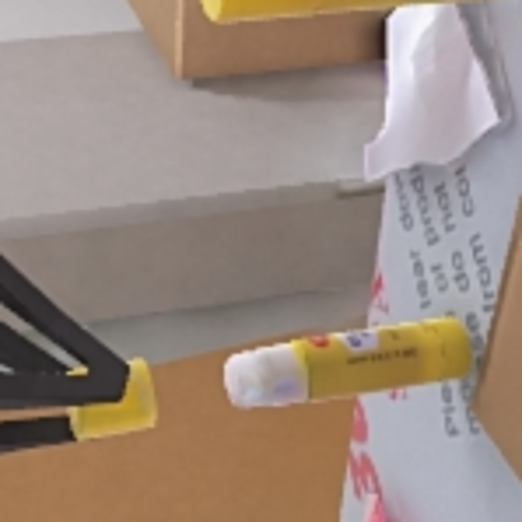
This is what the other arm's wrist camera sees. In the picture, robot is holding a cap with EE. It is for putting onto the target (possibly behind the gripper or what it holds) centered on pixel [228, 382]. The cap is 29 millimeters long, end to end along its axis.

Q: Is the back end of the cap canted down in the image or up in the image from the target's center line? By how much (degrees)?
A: Down, 1°

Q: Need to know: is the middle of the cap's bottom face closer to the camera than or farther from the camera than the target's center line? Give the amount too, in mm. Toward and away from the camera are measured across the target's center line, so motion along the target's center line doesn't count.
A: Can't tell exactly from this view: probably between 5.0 mm closer and 16.0 mm farther. A closer look or another angle would help.
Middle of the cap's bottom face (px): (146, 392)
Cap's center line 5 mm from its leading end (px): (134, 394)
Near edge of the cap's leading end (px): (153, 391)
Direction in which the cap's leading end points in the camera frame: [0.96, -0.13, 0.23]
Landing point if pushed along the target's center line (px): (227, 379)
